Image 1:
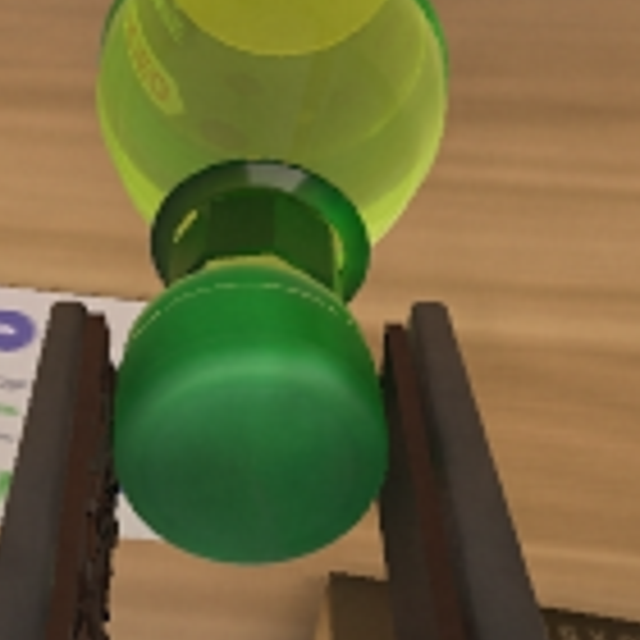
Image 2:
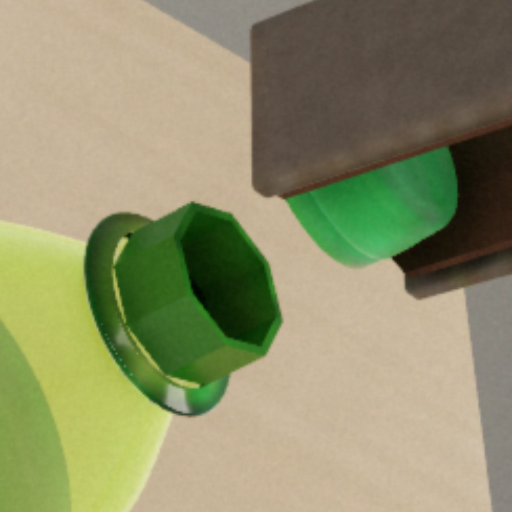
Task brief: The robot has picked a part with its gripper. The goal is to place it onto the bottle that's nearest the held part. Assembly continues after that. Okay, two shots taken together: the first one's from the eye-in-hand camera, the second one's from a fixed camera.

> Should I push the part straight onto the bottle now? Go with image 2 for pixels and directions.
No. Swing the part's rear end 7° nearer to the camera, pivoting on its leading end. Move the part 7.1 mm toward the bottom of the picture and 4.9 mm nearer to the camera. Then push it straight on.
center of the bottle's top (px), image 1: [254, 316]
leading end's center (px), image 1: [245, 368]
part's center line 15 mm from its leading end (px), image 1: [251, 466]
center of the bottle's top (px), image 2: [229, 278]
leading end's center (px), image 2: [317, 178]
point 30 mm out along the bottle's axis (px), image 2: [390, 196]
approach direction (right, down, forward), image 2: [-0.75, 0.39, 0.53]
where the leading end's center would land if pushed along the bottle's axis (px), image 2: [222, 227]
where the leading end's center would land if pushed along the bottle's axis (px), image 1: [252, 266]
